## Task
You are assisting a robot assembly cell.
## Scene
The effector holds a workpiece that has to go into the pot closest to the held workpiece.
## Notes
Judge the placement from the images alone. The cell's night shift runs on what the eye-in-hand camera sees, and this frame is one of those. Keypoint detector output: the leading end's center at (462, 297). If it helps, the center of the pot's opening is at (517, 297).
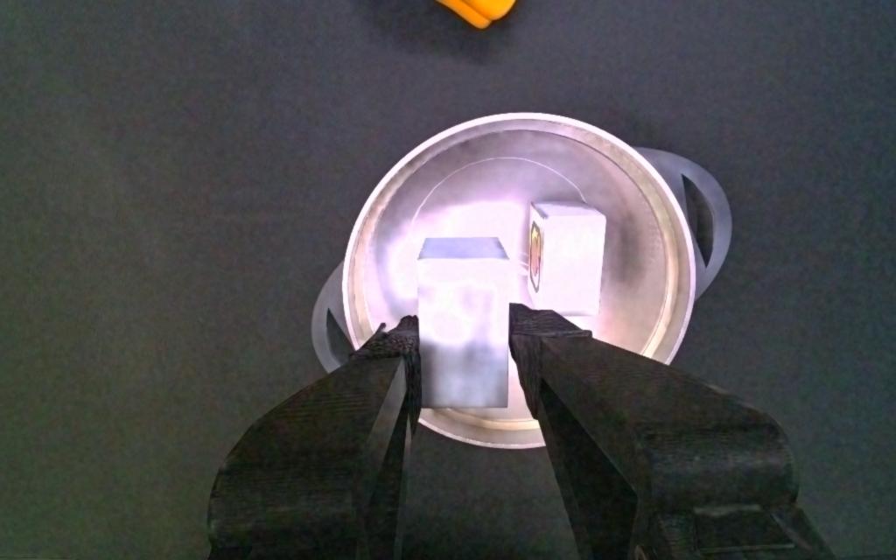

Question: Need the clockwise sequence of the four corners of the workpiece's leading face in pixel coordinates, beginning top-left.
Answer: (425, 237), (497, 236), (496, 355), (428, 356)

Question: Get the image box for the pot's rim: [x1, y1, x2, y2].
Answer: [348, 119, 688, 443]

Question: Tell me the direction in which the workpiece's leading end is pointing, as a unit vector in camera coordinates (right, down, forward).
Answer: [0.02, -0.23, 0.97]

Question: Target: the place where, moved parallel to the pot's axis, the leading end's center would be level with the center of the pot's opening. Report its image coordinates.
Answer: (461, 286)

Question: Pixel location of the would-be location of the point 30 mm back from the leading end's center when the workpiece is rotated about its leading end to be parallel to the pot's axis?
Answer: (463, 337)

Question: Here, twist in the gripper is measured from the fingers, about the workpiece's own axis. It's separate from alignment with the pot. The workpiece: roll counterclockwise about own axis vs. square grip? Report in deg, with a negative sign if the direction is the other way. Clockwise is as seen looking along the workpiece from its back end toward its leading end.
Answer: -3

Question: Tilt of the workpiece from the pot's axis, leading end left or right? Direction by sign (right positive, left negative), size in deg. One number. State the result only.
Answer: -1

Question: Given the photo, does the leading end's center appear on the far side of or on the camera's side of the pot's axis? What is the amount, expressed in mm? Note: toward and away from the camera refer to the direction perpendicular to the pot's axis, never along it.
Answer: camera's side, 7 mm

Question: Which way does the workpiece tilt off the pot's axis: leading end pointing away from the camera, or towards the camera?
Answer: away

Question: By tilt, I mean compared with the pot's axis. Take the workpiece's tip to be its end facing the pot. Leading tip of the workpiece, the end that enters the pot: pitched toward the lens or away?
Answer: Away
